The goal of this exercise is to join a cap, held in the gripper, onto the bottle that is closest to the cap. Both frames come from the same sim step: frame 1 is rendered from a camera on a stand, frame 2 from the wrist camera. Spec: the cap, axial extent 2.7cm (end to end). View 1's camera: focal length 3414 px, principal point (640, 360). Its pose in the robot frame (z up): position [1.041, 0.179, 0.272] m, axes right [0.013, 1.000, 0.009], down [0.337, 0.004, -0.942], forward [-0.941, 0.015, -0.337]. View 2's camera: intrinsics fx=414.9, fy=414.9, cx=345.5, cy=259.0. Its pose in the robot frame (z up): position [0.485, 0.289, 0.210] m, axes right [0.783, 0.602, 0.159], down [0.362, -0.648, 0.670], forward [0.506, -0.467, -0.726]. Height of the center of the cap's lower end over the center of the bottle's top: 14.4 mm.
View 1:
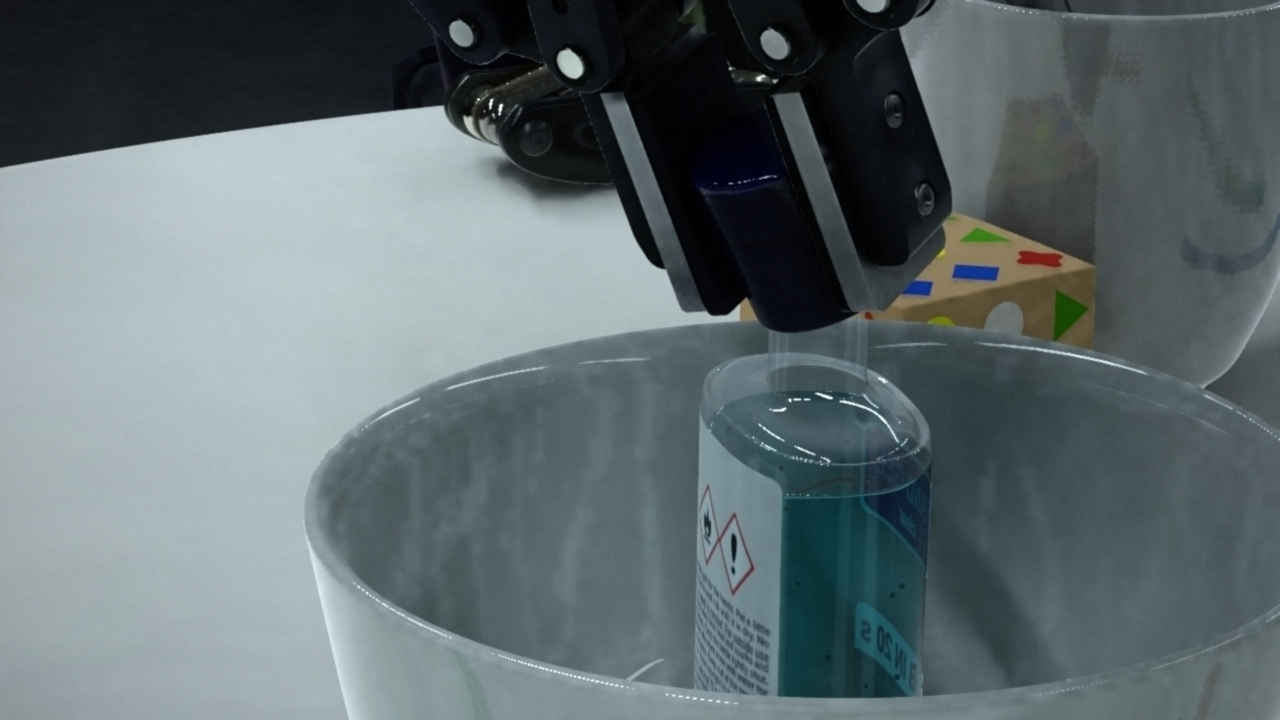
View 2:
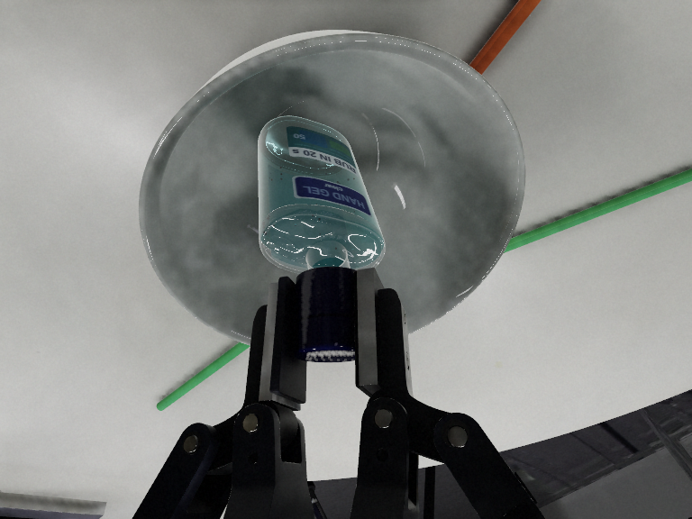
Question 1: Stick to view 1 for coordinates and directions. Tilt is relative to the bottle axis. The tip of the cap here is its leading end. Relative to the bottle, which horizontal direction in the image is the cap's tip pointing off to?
Right
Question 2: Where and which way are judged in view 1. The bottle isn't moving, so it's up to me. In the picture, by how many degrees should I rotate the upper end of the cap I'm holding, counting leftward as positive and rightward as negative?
-22.8°
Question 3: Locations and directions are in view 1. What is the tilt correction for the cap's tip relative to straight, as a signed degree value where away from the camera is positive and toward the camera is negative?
-11.5°
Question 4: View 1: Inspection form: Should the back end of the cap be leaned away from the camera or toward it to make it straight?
The back end should be leaned 11.5° away from the camera.
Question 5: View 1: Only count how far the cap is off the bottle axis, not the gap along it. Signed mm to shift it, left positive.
1.7 mm
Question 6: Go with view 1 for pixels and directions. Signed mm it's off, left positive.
-1.7 mm
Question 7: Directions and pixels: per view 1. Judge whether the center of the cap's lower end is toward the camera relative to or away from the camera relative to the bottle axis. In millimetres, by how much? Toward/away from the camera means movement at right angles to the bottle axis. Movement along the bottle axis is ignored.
Away, 1.7 mm
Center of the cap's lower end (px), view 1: (829, 287)
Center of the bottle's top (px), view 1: (815, 380)
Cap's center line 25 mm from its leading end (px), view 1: (767, 149)
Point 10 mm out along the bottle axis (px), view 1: (817, 317)
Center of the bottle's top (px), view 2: (326, 256)
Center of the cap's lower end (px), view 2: (330, 279)
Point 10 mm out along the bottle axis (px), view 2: (329, 275)
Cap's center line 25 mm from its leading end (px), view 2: (331, 352)
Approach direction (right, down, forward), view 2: [-0.16, -0.67, 0.73]
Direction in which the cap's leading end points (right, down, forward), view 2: [-0.02, -0.92, 0.39]
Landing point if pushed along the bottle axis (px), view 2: (325, 251)
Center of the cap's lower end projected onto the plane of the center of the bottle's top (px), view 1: (827, 377)
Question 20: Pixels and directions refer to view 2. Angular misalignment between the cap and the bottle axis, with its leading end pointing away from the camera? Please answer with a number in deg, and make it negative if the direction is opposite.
-23.8
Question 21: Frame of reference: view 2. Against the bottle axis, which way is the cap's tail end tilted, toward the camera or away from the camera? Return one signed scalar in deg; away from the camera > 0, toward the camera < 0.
23.8
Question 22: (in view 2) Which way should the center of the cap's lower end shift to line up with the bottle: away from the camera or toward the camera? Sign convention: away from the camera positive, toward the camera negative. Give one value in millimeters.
2.4
